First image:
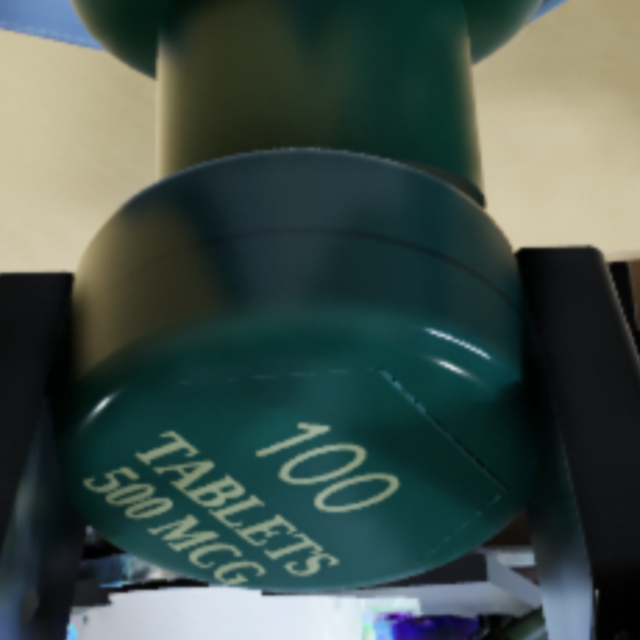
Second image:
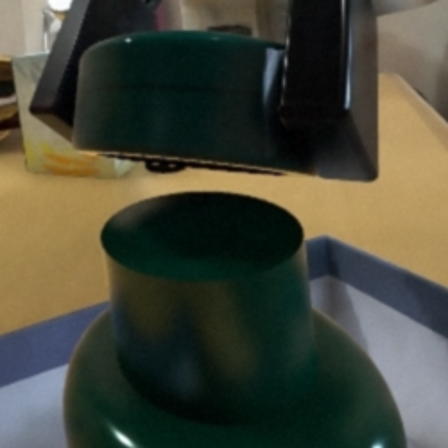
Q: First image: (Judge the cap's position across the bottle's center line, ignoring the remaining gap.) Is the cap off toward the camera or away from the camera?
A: toward the camera
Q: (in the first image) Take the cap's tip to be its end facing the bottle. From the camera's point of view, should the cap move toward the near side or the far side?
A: Toward the far side.
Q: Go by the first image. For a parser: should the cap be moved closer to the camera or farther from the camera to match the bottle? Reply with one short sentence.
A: It should be moved farther from the camera.
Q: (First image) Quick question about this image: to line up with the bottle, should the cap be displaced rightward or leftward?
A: It should be displaced rightward.
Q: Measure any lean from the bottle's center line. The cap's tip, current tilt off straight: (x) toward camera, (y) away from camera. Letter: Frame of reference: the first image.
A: y
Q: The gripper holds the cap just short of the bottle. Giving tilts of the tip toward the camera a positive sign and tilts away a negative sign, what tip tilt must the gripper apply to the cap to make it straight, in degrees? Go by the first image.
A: +22°
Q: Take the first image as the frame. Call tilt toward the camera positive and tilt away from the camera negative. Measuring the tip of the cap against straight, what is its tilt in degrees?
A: -22°
